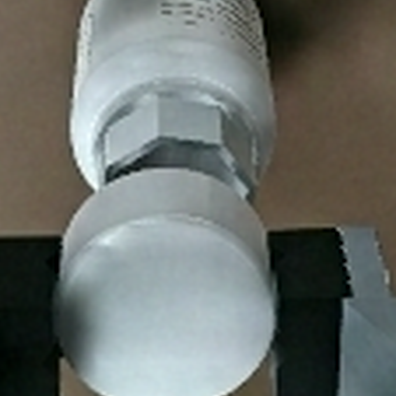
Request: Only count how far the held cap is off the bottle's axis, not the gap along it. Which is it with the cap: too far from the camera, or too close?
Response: Too far from the camera, 2 mm.

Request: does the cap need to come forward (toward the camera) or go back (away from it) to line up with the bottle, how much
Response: forward, 2 mm

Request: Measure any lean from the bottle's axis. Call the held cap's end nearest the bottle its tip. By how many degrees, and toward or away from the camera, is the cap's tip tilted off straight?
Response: 7.1 degrees, away from the camera.

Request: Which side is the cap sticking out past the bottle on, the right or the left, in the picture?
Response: left

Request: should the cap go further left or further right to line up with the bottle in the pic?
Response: further right
